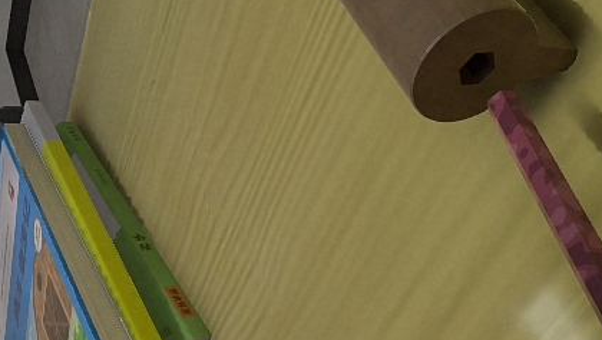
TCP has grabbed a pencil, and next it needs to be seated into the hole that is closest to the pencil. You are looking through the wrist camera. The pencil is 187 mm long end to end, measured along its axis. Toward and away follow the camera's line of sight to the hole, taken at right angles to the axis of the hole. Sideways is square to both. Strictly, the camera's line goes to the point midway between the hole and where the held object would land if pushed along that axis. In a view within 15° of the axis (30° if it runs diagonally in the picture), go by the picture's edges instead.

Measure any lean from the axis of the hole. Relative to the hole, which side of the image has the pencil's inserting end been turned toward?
Right

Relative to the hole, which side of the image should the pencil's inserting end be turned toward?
Left

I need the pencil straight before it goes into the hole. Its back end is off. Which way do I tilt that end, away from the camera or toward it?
Away from the camera.

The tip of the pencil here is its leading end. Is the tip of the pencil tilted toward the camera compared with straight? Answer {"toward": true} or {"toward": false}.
{"toward": false}

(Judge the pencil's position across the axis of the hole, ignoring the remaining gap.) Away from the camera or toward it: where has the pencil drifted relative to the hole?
Away from it

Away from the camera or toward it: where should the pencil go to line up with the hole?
Toward it
